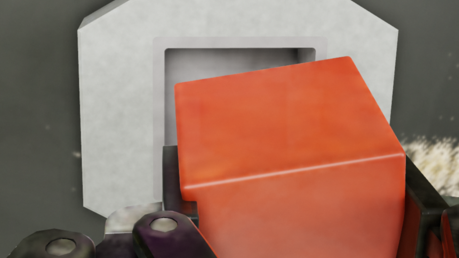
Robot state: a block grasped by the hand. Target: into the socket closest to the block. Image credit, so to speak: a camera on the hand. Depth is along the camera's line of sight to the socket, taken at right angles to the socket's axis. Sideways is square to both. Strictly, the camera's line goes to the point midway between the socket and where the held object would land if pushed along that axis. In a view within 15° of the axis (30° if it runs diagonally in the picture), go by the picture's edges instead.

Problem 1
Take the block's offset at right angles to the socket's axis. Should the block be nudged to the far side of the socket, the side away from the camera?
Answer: Yes
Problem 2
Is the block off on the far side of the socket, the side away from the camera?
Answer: No
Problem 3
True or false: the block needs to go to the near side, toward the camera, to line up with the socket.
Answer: False
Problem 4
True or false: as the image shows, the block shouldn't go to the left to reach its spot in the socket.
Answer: False
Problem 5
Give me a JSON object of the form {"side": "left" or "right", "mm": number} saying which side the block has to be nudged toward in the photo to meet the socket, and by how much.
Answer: {"side": "left", "mm": 5.2}
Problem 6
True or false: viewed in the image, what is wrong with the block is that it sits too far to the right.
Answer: True
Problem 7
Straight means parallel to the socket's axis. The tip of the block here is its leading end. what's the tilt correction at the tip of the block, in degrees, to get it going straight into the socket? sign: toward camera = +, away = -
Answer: -13.2°
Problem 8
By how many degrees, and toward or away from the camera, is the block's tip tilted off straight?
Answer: 13.2 degrees, toward the camera.
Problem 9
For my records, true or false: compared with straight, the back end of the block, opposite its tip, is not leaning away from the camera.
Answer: False
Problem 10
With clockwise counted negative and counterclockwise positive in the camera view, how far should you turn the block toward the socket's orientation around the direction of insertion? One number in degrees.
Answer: -10.4°
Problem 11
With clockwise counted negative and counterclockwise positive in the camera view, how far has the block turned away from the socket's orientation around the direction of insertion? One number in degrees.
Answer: +10.4°
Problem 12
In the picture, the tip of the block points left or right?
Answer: right
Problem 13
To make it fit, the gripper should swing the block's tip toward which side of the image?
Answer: Left
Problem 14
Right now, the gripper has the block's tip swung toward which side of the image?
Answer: Right
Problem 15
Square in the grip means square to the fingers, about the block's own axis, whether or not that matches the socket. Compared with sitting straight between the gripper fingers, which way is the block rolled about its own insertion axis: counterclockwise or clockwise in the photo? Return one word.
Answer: counterclockwise
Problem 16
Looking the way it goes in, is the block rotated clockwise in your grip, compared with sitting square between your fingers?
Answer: No
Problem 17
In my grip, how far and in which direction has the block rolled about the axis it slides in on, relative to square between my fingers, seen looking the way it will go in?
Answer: 9.2° counterclockwise
